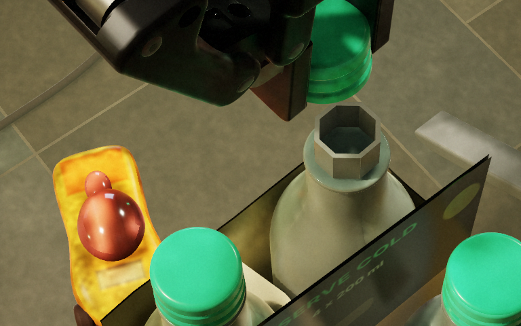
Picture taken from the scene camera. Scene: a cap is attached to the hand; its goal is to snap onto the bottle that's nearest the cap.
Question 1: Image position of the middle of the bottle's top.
x=347, y=129

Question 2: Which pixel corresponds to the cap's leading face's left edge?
x=278, y=68

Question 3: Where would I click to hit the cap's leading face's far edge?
x=325, y=30

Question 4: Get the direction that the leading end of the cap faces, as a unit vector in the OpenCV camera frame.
[0.10, 0.56, 0.82]

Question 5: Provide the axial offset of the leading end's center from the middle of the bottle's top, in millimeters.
27.8

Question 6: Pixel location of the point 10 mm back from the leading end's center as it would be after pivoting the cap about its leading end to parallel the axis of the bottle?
x=324, y=46

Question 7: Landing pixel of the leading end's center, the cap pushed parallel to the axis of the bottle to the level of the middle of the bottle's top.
x=325, y=120

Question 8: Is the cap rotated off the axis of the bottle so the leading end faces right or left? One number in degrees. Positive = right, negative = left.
+3.3

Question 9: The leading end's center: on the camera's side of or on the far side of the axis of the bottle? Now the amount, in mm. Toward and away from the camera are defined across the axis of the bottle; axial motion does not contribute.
2.8 mm to the far side

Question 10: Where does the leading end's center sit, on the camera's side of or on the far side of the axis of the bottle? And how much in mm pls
2.8 mm to the far side

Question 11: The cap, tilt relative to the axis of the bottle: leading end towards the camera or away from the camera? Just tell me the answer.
towards

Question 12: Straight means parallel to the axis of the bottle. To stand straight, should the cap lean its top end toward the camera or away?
toward
